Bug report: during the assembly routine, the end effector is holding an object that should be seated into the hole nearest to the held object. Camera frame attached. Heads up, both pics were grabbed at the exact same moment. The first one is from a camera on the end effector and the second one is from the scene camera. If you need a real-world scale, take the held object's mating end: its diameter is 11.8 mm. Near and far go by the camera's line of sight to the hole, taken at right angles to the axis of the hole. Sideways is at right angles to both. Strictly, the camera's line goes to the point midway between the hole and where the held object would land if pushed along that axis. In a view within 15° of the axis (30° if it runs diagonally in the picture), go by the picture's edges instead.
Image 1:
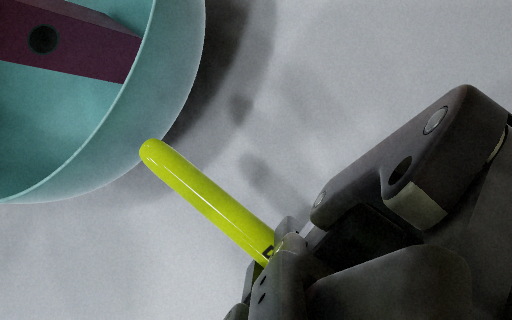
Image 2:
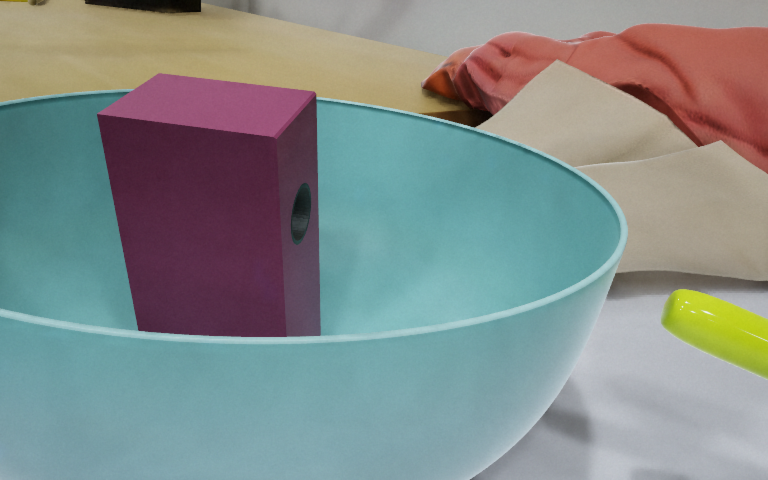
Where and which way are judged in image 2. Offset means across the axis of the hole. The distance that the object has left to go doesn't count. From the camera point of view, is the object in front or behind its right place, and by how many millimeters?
In front, 5.4 mm
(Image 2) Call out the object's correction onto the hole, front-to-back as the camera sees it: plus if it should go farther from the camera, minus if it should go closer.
+5.4 mm
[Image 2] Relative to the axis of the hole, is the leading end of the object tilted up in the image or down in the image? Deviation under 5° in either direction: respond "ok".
up
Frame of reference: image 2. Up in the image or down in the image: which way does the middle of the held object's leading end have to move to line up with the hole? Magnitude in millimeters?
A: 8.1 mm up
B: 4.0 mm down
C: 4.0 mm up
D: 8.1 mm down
A
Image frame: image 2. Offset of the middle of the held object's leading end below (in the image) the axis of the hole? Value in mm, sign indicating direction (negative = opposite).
+8.1
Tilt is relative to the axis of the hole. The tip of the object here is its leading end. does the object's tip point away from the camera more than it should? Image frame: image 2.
no
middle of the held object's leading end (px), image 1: (146, 146)
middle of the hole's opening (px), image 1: (43, 39)
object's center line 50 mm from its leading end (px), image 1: (245, 227)
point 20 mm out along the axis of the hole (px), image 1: (64, 56)
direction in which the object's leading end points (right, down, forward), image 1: [-0.76, -0.58, 0.30]
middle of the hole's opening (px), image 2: (301, 213)
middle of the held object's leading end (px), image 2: (667, 306)
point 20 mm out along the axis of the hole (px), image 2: (382, 225)
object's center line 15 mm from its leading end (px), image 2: (735, 335)
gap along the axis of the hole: 84.7 mm
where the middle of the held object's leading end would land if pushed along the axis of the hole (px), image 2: (289, 246)
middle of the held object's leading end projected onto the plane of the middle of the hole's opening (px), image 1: (45, 59)
